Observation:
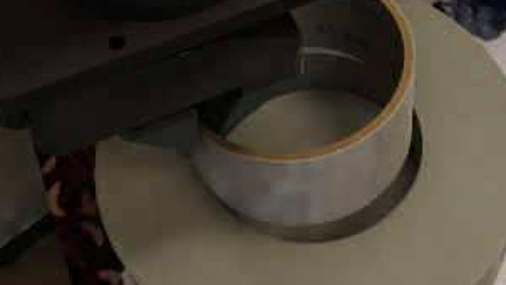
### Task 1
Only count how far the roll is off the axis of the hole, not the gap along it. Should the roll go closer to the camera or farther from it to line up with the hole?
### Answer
Closer
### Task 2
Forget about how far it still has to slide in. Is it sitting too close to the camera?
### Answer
No
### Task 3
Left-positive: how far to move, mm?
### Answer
-3.2 mm
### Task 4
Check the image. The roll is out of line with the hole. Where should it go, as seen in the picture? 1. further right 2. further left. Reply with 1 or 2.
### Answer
1
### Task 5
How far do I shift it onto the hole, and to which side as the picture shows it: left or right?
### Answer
3.2 mm to the right
